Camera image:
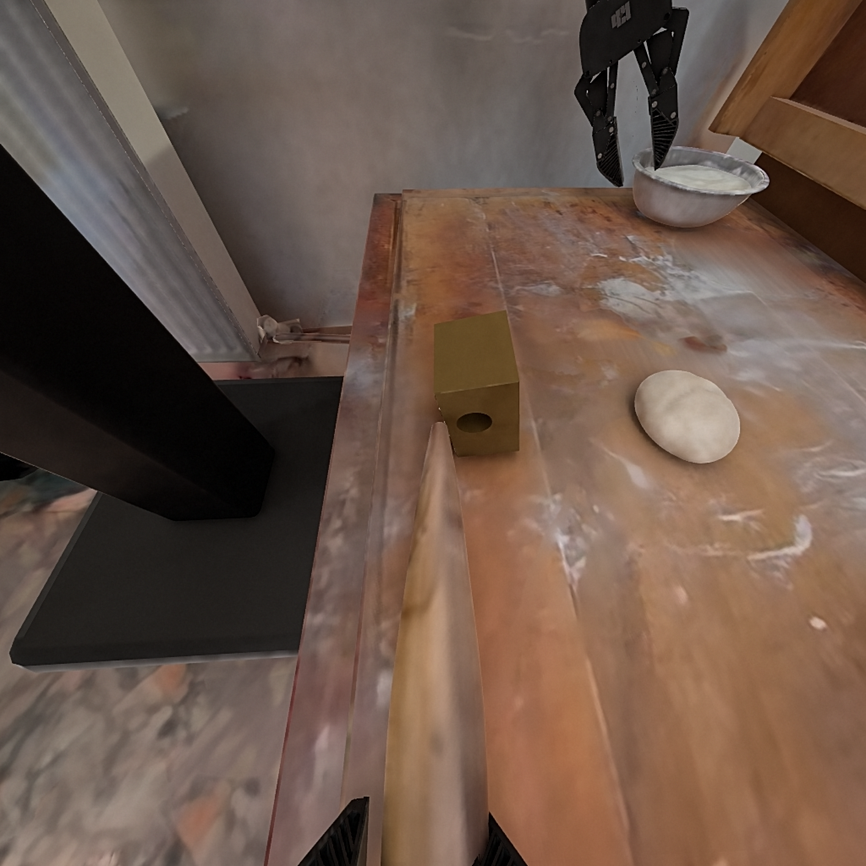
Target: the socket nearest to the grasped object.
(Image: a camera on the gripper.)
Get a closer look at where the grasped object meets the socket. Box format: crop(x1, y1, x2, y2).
crop(340, 370, 520, 550)
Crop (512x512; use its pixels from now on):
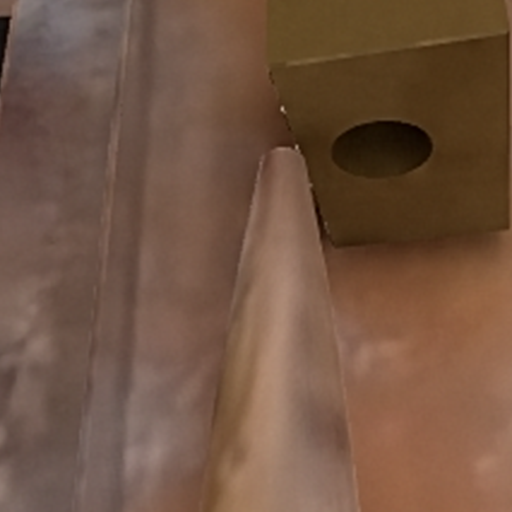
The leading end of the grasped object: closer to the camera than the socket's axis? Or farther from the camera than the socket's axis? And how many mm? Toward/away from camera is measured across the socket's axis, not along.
7 mm closer
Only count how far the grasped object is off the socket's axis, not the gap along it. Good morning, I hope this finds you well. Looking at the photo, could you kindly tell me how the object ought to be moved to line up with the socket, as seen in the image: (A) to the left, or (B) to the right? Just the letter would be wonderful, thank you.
B
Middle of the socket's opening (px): (381, 150)
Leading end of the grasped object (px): (283, 152)
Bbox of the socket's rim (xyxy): [330, 120, 432, 178]
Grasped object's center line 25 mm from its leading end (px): (281, 267)
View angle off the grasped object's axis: 56 deg
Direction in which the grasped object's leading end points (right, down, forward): [0.02, -0.84, 0.54]
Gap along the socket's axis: 4 mm
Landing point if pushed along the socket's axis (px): (283, 135)
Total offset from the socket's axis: 21 mm
